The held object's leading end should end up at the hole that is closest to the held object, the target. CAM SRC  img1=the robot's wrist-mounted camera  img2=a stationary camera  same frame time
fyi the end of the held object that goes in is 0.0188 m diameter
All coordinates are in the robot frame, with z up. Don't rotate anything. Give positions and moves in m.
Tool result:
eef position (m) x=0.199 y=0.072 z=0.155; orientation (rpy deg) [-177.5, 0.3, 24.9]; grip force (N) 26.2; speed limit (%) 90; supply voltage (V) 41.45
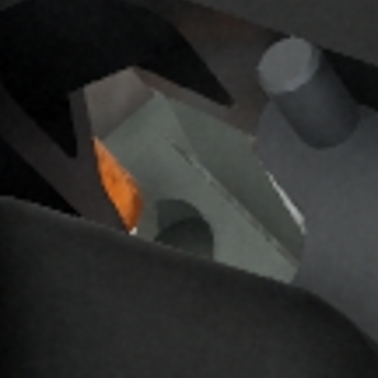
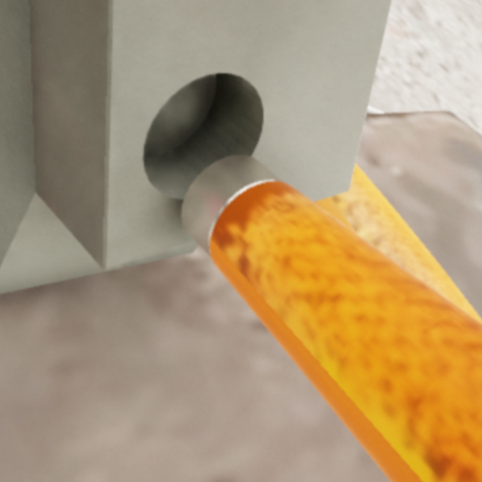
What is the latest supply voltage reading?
41.45 V
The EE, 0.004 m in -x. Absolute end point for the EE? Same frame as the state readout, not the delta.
x=0.195 y=0.072 z=0.155
